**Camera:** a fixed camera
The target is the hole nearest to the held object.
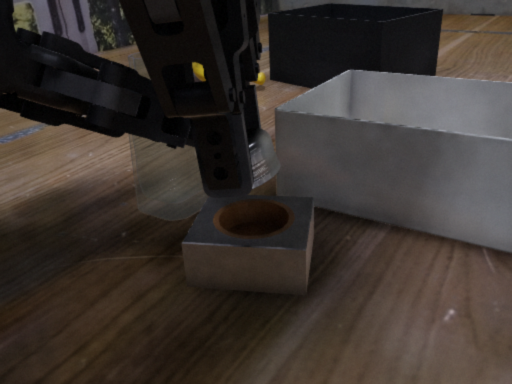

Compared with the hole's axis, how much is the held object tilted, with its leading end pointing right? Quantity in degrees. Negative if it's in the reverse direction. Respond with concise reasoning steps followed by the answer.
Leading end at [248, 177]
10 mm back along its center line: [240, 159]
If it were straight, that would be at [247, 158]
The difference has a component of 6.9 px left
At about 2.1 px/mm, that's 6.9 / 2.1 = 3.3 mm
Its back end leans asin(3.3 / 10) = 19° that way, so its leading end points right
Final answer: 19

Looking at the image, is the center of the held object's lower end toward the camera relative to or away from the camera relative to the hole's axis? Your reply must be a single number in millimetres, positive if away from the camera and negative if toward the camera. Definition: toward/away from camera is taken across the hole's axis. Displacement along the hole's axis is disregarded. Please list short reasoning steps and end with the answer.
Leading end at [248, 177], hole at [253, 217]
Gap along the axis ≈ 21.9 mm
Pushed straight in, it lands at [250, 216]
Its miss has a component of 0.6 px away from the camera
Scale that way ≈ 0.97 px/mm
Offset = 0.6 / 0.97 = 0.6 mm
Final answer: 0.6

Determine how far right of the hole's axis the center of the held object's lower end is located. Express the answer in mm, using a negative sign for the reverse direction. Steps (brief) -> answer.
Leading end at [248, 177], hole at [253, 217]
Gap along the axis ≈ 21.9 mm
Pushed straight in, it lands at [250, 216]
Its miss has a component of 3.1 px left
Scale that way ≈ 1.99 px/mm
Offset = 3.1 / 1.99 = 1.6 mm
Final answer: -1.6

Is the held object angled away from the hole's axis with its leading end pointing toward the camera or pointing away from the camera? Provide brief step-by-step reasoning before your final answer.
Leading end at [248, 177]
10 mm back along its center line: [240, 159]
If it were straight, that would be at [247, 158]
The difference has a component of 0.4 px away from the camera
At about 0.8 px/mm, that's 0.4 / 0.8 = 0.5 mm
Its back end leans asin(0.5 / 10) = 3° that way, so its leading end points toward the camera
Final answer: toward
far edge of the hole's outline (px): [252, 201]
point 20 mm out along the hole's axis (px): [251, 181]
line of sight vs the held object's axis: 70 degrees
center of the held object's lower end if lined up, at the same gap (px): [251, 177]
